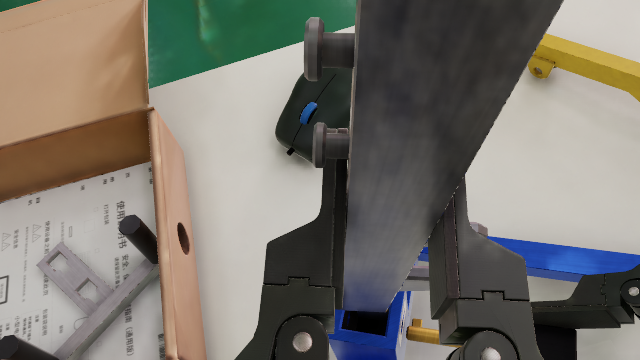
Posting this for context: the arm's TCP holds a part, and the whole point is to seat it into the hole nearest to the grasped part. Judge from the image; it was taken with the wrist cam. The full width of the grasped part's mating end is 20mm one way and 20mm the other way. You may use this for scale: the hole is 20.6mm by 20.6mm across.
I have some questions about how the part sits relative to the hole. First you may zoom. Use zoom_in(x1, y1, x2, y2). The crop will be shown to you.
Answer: zoom_in(280, 150, 490, 360)
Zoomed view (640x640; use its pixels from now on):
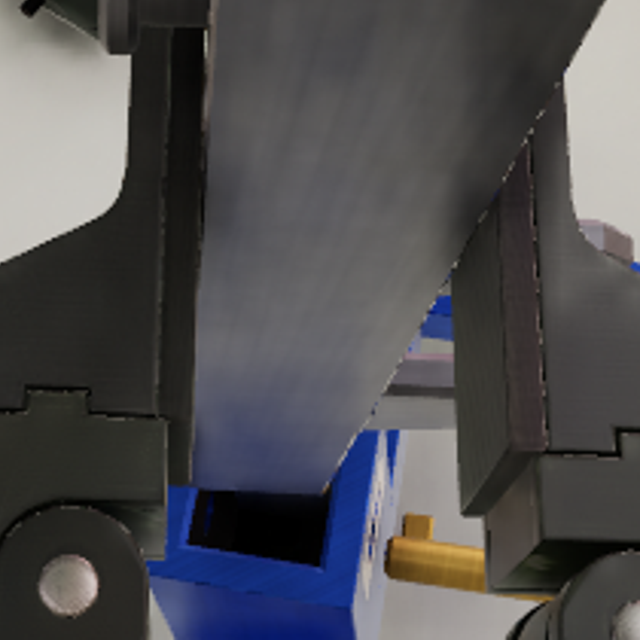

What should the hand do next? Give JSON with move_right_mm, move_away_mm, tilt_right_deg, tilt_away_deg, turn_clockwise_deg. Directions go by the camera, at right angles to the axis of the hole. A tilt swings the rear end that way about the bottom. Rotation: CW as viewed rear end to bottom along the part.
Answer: {"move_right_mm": -1.5, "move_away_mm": -2.1, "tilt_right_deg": -5, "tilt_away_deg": 12, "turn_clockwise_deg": 8}
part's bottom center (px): (257, 421)
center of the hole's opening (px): (263, 488)
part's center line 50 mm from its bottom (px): (276, 344)
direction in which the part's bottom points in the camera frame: [0.02, 0.35, 0.94]
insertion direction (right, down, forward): [0.15, 0.52, 0.84]
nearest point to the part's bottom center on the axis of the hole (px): (250, 438)
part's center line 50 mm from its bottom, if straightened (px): (219, 270)
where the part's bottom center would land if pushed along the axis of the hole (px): (269, 473)
